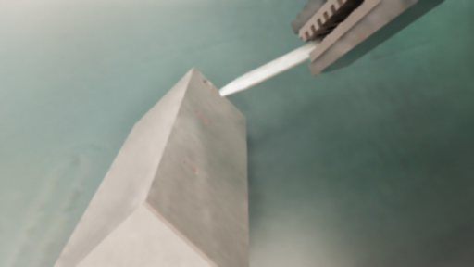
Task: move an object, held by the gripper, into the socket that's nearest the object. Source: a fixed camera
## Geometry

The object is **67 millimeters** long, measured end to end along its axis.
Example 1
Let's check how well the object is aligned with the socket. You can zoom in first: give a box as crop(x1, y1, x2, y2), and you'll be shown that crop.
crop(150, 20, 290, 160)
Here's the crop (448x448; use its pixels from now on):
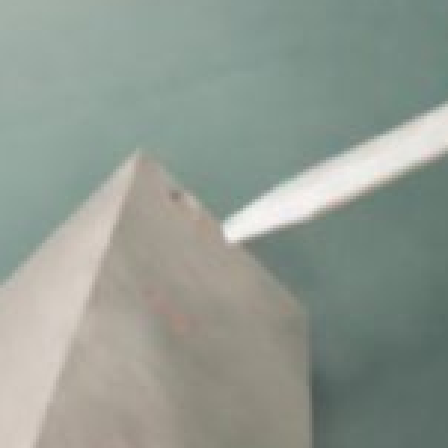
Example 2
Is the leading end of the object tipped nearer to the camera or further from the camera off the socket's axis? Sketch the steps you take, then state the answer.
If it were straight, the object would be seen about 79° from end-on
It's seen about 72° from end-on
Its back end leans 79 - 72 = 7° nearer to the camera, so its leading end points further from the camera
So: further
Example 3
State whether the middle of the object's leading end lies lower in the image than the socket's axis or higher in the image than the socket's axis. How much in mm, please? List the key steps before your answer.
Leading end at x=227, y=233, socket at x=167, y=311
Gap along the axis ≈ 9.7 mm
Pushed straight in, it lands at x=158, y=299
Its miss has a component of 15.0 px toward the top of the picture
Scale that way ≈ 10.09 px/mm
Offset = 15.0 / 10.09 = 1.5 mm
So: 1.5 mm higher
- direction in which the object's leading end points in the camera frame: [-0.86, 0.39, 0.32]
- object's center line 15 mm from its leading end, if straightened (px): x=337, y=128
